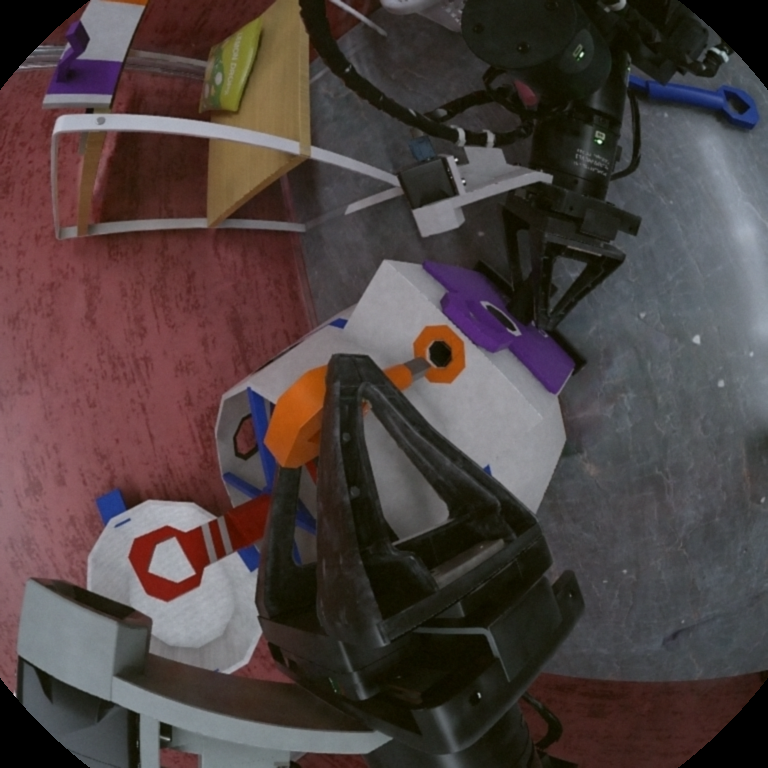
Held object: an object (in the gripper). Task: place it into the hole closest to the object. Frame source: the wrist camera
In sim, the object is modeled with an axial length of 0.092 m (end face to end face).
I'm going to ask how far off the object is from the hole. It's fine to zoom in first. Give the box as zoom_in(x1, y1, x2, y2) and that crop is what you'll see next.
zoom_in(390, 310, 490, 410)
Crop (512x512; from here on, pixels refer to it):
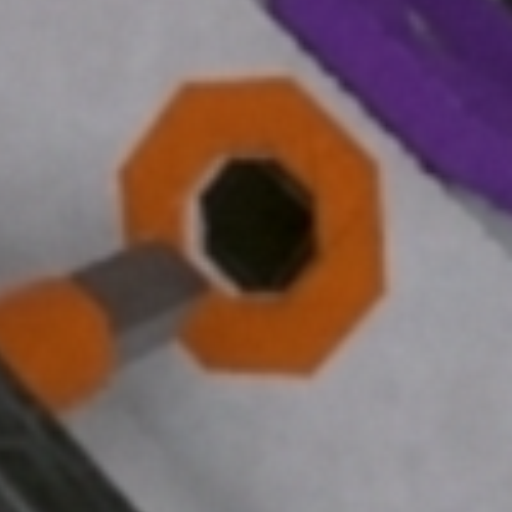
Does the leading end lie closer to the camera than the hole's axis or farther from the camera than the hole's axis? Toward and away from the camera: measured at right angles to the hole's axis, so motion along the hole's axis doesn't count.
farther
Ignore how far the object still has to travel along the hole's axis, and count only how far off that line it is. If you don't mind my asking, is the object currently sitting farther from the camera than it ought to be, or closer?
farther
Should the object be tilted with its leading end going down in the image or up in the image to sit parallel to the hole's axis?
down
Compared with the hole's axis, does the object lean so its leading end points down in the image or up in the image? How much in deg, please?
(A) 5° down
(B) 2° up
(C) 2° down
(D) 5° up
D
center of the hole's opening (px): (247, 228)
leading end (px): (177, 282)
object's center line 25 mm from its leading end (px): (39, 349)
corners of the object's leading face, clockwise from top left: (171, 235), (218, 281), (184, 327), (137, 282)
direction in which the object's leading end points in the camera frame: [0.60, -0.29, 0.75]
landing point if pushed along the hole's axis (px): (239, 262)
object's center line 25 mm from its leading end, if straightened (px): (33, 327)
